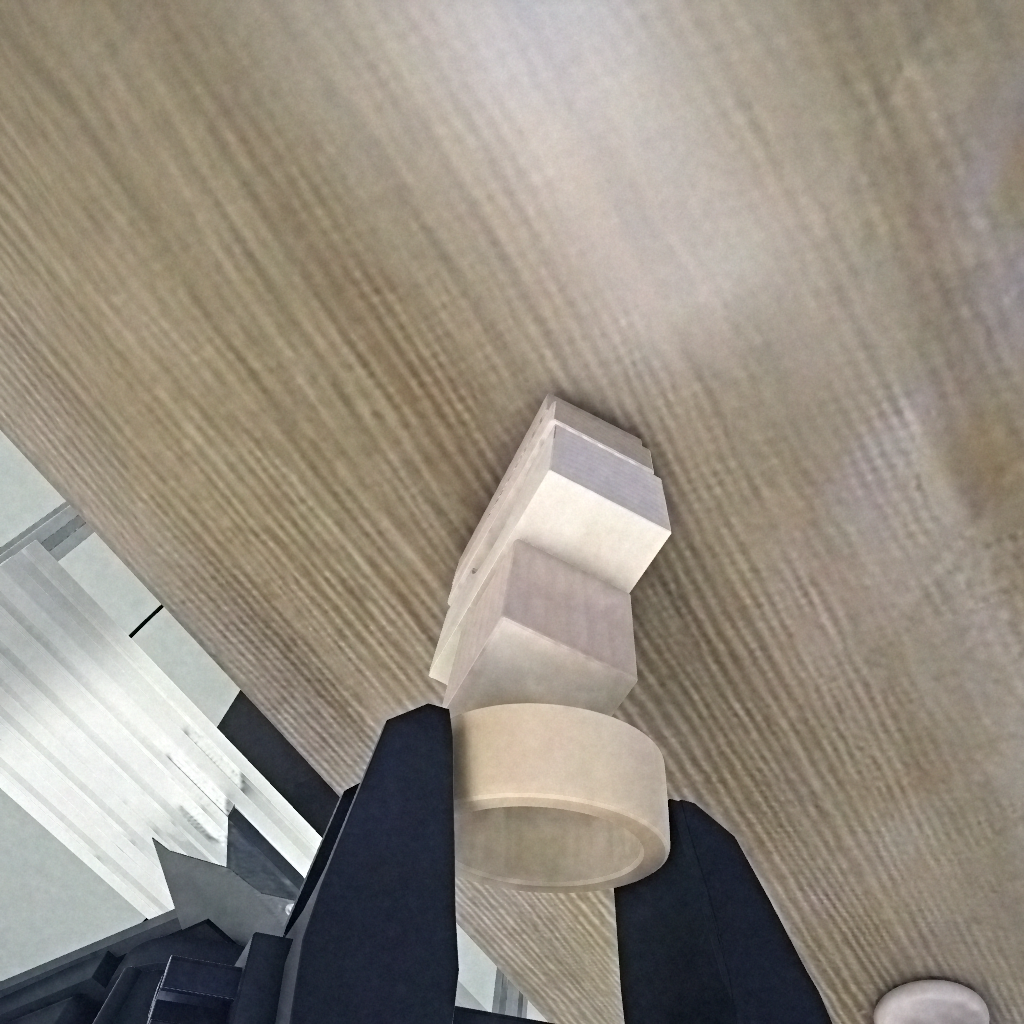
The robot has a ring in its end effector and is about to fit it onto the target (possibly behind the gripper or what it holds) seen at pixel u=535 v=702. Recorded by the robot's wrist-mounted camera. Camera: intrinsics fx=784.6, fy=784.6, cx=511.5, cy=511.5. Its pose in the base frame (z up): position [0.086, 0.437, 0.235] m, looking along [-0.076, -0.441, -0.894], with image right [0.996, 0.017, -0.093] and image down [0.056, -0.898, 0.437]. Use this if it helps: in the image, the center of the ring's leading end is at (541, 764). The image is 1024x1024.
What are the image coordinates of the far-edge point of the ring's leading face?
(534, 813)

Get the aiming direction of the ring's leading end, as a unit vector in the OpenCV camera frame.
[0.07, -0.72, 0.69]

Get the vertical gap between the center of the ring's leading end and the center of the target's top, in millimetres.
15.7

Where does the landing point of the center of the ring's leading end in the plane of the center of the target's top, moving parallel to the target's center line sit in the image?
(546, 704)

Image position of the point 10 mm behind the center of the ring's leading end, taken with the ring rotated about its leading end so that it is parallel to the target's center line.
(537, 809)

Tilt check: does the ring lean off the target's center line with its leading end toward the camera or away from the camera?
toward

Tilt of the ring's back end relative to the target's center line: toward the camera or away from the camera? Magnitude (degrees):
20° away

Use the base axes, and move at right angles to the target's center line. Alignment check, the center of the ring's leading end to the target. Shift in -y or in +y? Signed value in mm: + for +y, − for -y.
0.2

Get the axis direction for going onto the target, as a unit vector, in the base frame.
[0.00, 0.00, -1.00]

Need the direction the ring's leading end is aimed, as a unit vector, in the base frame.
[-0.03, 0.35, -0.94]

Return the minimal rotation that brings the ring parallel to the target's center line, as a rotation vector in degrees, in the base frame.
[-20, -2, 0]
